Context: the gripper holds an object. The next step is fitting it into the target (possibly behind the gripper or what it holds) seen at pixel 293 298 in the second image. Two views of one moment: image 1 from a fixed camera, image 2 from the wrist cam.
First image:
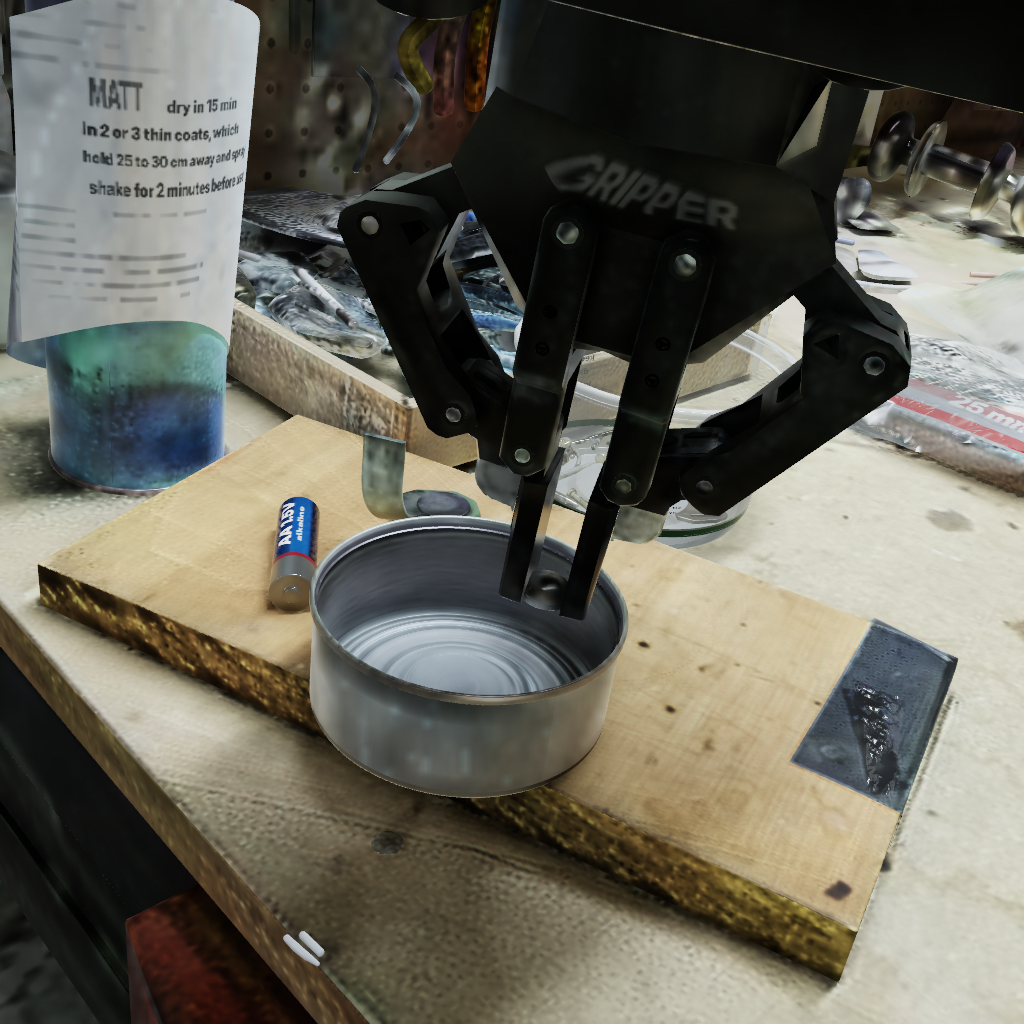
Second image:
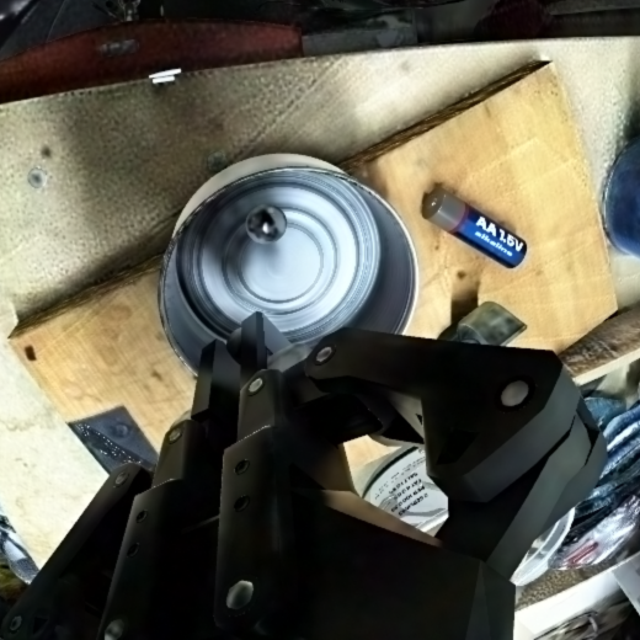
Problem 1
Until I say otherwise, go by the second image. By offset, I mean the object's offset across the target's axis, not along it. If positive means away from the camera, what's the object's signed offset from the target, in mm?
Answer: +9.5 mm

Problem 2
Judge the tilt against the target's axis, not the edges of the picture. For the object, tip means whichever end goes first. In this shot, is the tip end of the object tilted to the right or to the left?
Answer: It's tilted to the right.

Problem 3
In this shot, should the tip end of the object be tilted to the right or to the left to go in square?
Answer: It should be tilted to the left.

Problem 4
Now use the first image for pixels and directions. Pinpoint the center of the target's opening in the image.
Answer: (470, 597)

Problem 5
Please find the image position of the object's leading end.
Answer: (544, 594)

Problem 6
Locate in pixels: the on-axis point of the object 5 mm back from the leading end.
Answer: (548, 579)

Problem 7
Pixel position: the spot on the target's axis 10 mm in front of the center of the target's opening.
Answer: (475, 566)

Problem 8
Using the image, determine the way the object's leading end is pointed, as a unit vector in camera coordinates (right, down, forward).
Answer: [-0.19, 0.83, 0.52]

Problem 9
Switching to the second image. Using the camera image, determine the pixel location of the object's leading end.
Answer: (249, 345)

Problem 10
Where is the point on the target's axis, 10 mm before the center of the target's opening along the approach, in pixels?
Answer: (298, 312)

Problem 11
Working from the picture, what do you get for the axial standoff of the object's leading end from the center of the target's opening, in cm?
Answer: 0.60

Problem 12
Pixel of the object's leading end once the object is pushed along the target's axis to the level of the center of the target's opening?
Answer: (247, 336)

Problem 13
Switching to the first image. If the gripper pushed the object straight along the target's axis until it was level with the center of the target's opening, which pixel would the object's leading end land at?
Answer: (541, 613)

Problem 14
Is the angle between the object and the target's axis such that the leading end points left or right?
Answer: left
